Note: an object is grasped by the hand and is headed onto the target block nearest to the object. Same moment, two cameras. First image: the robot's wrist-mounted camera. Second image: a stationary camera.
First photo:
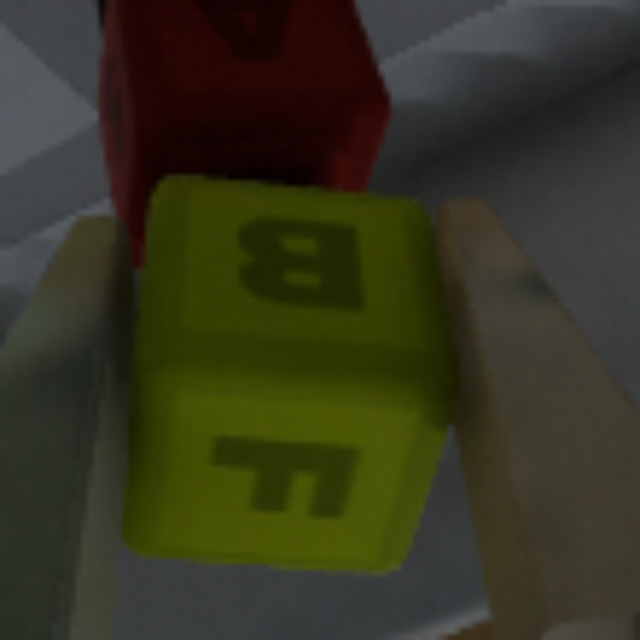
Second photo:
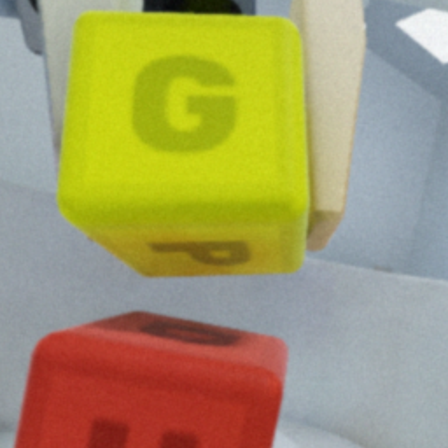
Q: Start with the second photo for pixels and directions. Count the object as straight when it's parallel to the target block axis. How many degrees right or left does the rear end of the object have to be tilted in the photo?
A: 9.8° right.
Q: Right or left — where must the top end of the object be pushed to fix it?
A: It must be pushed to the right.
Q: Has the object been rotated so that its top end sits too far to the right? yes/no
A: no
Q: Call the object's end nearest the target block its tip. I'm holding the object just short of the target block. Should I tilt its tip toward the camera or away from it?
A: Away from the camera.
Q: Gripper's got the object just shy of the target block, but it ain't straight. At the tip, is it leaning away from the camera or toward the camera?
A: Toward
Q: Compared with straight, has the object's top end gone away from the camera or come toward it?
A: Away
